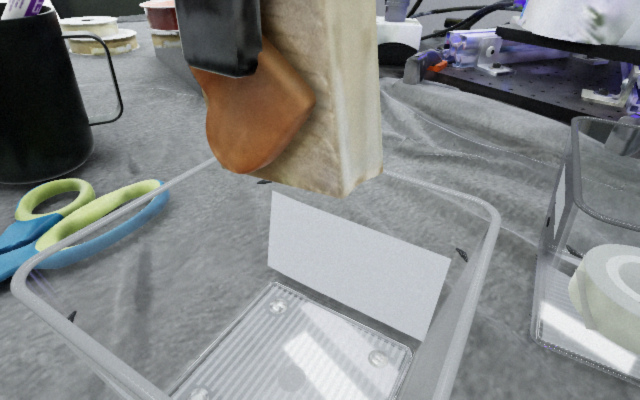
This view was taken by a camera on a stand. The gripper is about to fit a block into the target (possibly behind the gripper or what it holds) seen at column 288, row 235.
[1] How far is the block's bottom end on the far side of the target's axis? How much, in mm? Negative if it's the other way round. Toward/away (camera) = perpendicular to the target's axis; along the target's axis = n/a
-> 18
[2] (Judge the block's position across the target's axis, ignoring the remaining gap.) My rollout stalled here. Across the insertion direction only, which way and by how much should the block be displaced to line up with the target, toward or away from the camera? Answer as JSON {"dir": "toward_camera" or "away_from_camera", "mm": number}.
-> {"dir": "toward_camera", "mm": 18}
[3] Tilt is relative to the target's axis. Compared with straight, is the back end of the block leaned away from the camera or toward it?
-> Away from the camera
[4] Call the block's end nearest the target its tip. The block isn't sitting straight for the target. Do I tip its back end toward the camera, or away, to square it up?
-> Toward
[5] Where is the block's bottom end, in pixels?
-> (296, 171)
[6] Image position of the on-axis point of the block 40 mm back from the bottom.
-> (274, 26)
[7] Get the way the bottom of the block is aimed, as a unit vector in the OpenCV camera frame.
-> [0.11, 0.89, 0.43]
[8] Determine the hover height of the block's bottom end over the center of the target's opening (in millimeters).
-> 10 mm
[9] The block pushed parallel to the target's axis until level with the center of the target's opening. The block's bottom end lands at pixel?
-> (296, 198)
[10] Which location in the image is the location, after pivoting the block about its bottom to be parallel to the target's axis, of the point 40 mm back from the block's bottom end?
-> (295, 28)
